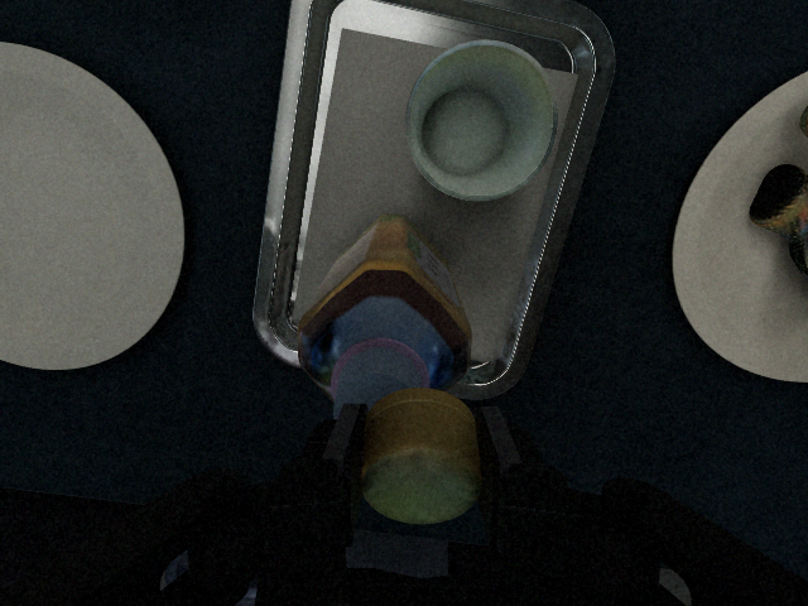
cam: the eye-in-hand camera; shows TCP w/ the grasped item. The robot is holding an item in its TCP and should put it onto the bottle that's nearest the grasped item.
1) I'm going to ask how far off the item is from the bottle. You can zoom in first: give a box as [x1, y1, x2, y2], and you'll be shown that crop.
[290, 310, 550, 570]
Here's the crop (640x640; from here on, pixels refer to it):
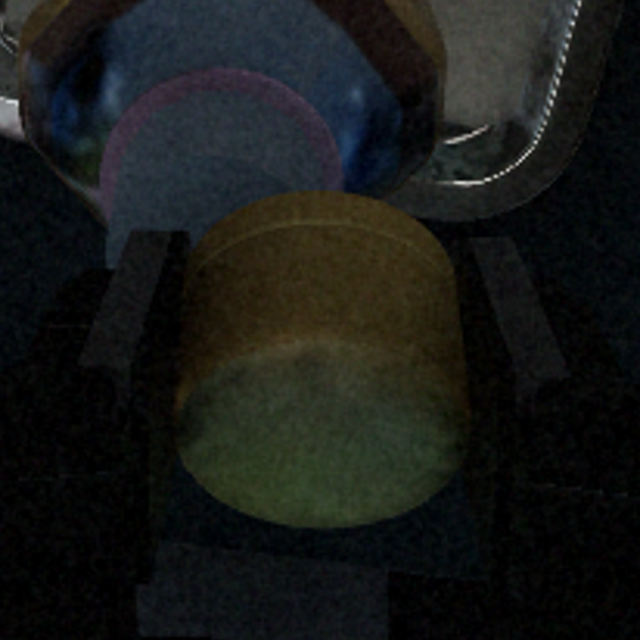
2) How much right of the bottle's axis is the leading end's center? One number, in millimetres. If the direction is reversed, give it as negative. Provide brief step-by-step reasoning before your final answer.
Leading end at (318, 290), bottle at (213, 255)
Gap along the axis ≈ 8.9 mm
Pushed straight on, it lands at (317, 254)
Its miss has a component of 103.7 px right
Scale that way ≈ 8.03 px/mm
Offset = 103.7 / 8.03 = 12.9 mm
Answer: 12.9
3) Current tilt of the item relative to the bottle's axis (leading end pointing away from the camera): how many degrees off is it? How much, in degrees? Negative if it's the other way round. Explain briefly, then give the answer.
Leading end at (318, 290)
20 mm back along its center line: (319, 434)
If it were straight, that would be at (321, 390)
The difference has a component of 49.3 px away from the camera
At about 8.4 px/mm, that's 49.3 / 8.4 = 5.9 mm
Its back end leans asin(5.9 / 20) = 17° that way, so its leading end points towards the camera
Answer: -17
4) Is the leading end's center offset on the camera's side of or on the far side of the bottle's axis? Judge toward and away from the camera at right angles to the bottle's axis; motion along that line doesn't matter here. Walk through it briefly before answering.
Leading end at (318, 290), bottle at (213, 255)
Gap along the axis ≈ 8.9 mm
Pushed straight on, it lands at (317, 254)
Its miss has a component of 7.3 px towards the camera
Scale that way ≈ 7.27 px/mm
Offset = 7.3 / 7.27 = 1.0 mm
Answer: camera's side
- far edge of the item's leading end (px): (310, 381)
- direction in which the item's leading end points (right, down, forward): [0.02, -0.55, 0.84]
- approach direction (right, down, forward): [0.02, -0.28, 0.96]
